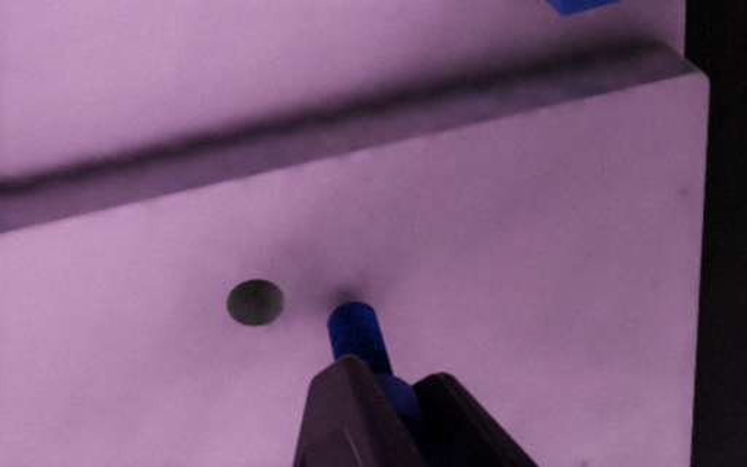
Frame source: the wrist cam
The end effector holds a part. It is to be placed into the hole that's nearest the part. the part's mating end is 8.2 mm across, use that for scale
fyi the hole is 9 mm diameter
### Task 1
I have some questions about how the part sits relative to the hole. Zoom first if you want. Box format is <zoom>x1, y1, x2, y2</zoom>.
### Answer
<zoom>140, 77, 530, 467</zoom>
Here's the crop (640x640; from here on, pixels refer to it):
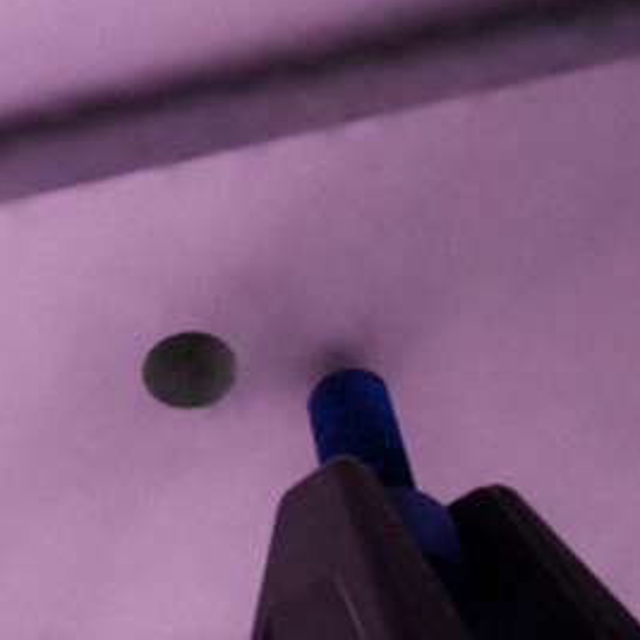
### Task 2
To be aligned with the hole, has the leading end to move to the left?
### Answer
Yes
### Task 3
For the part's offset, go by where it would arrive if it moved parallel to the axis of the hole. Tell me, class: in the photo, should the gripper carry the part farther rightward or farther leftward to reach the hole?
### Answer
It should carry it farther leftward.
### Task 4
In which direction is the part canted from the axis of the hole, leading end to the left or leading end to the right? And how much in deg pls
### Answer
0 deg
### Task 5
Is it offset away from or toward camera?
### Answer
Away
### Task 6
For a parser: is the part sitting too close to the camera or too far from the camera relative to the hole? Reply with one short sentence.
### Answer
It is too far from the camera.
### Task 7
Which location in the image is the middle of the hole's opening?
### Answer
[190, 371]
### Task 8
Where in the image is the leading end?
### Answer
[347, 399]
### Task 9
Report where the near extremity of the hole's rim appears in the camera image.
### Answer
[183, 334]
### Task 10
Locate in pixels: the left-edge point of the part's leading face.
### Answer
[306, 406]
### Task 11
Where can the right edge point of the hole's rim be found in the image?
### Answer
[236, 364]
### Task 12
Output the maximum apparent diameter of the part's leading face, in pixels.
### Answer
83 px
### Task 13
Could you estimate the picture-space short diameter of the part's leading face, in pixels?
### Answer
65 px
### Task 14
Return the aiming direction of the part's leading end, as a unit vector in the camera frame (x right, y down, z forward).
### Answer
[-0.16, -0.53, 0.83]
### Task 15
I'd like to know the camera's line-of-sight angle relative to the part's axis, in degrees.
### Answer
39 deg
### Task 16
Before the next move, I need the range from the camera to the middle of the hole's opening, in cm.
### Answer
14.3 cm
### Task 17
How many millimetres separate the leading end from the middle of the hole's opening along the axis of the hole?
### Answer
3 mm
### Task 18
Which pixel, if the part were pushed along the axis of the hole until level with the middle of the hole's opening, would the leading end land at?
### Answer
[342, 378]
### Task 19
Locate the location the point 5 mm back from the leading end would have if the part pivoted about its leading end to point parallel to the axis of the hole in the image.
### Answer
[355, 431]
